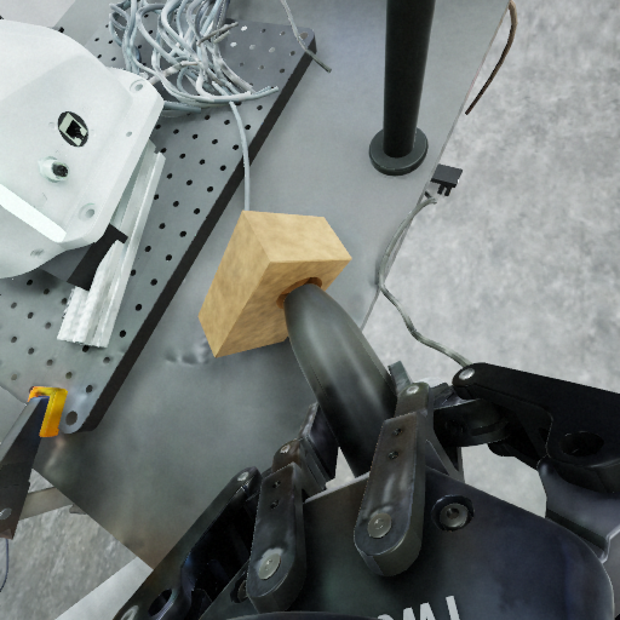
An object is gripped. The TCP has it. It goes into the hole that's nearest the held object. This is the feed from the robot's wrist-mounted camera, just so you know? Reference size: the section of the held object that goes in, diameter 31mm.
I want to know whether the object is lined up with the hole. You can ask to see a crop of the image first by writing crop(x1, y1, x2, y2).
crop(190, 210, 440, 460)
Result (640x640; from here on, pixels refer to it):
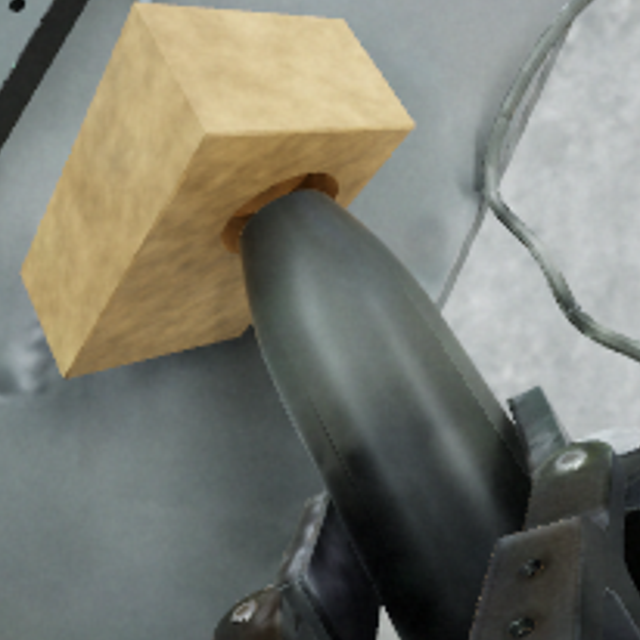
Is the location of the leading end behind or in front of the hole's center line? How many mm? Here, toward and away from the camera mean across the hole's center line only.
1 mm in front
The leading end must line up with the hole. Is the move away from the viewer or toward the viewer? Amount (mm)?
1 mm away
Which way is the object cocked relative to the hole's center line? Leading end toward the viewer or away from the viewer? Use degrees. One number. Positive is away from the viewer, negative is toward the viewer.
8.0
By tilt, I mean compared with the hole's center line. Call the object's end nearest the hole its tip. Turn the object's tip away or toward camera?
toward
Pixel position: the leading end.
(284, 222)
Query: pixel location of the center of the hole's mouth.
(281, 215)
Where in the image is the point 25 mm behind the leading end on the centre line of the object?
(331, 304)
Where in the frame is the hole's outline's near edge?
(266, 188)
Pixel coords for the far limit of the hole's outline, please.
(293, 237)
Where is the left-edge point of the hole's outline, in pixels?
(223, 247)
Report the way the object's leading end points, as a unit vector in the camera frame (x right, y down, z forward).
[-0.43, -0.76, 0.49]
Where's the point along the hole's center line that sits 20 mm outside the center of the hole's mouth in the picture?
(319, 282)
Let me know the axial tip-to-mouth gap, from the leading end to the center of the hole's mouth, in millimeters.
2
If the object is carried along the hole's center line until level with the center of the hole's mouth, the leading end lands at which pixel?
(279, 214)
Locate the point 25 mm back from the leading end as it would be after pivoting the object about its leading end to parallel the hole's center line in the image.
(333, 309)
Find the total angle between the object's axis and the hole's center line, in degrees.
8.0
